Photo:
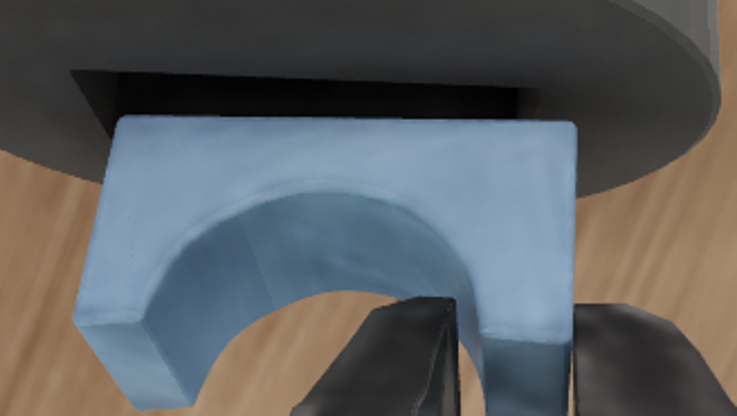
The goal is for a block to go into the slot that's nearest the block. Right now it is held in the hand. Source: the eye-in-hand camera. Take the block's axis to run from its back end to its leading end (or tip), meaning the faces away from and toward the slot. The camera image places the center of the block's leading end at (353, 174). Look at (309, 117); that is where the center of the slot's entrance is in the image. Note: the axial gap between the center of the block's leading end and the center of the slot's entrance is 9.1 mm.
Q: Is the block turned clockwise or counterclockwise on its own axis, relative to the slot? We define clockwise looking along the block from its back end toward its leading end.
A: Counterclockwise
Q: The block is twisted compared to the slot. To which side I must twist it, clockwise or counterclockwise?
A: Clockwise
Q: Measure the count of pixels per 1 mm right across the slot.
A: 6.9
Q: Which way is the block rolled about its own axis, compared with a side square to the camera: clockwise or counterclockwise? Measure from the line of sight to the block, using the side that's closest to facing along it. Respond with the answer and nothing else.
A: Counterclockwise
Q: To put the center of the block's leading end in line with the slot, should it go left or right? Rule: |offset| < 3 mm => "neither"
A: Left
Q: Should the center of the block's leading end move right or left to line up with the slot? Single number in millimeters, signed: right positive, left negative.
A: -6.8
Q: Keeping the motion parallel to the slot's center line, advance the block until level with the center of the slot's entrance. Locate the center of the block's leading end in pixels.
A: (356, 114)
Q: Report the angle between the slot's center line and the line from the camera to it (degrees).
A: 71 deg
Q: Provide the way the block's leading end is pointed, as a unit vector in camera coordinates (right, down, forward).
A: [0.11, -0.83, 0.55]
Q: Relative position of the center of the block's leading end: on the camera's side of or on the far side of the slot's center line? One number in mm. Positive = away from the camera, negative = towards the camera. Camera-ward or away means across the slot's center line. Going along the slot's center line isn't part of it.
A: -2.8
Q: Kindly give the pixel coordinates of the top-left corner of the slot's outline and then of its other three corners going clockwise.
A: (59, 68), (543, 88), (522, 159), (113, 142)
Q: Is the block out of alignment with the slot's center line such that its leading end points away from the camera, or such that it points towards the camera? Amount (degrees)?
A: Away, 15 deg
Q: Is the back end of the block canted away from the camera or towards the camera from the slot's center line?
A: Towards
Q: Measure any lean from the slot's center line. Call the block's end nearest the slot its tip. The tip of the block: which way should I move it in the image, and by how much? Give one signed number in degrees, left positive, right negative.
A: 5°
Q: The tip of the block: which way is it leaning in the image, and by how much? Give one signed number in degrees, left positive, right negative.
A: -5°
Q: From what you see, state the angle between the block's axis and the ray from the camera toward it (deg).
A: 58 deg
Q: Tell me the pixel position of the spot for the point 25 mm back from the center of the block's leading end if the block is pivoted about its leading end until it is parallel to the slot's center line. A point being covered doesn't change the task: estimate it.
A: (342, 351)
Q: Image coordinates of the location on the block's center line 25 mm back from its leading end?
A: (328, 336)
